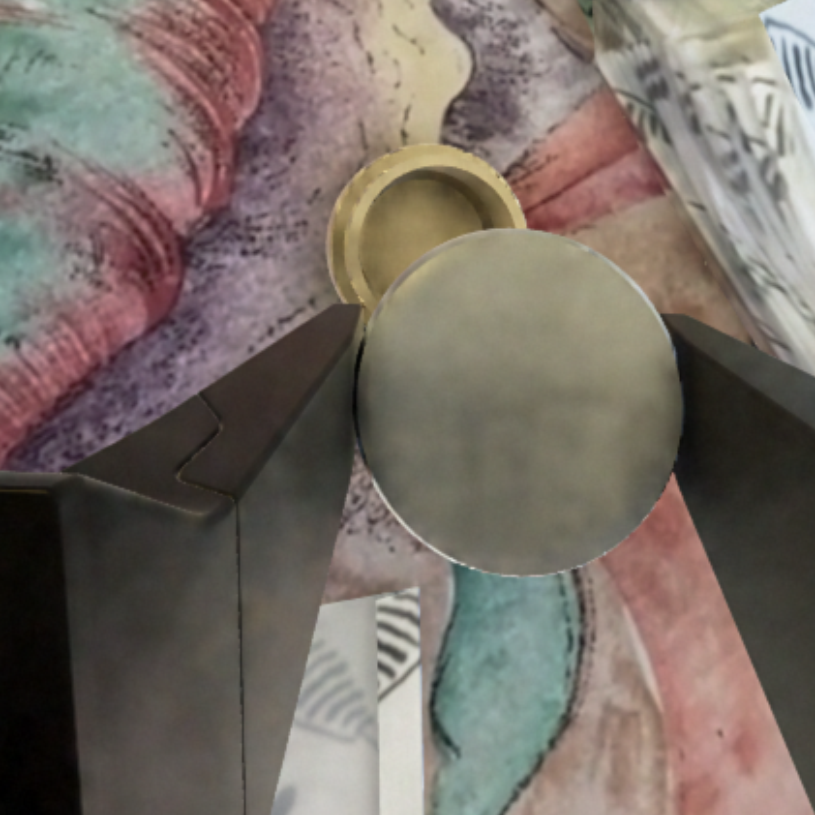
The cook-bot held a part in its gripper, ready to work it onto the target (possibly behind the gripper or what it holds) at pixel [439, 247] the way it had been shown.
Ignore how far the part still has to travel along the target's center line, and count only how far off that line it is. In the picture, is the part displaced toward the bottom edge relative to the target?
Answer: Yes
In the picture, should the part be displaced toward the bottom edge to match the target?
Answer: No
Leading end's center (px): (510, 384)
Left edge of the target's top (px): (346, 247)
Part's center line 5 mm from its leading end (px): (515, 393)
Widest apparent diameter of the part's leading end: 325 px
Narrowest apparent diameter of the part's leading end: 307 px
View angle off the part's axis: 13°
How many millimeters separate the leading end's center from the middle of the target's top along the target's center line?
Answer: Can't tell exactly when looking along the axis: roughly 35 to 51 mm. A look from the side would help.
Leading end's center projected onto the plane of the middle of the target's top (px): (442, 336)
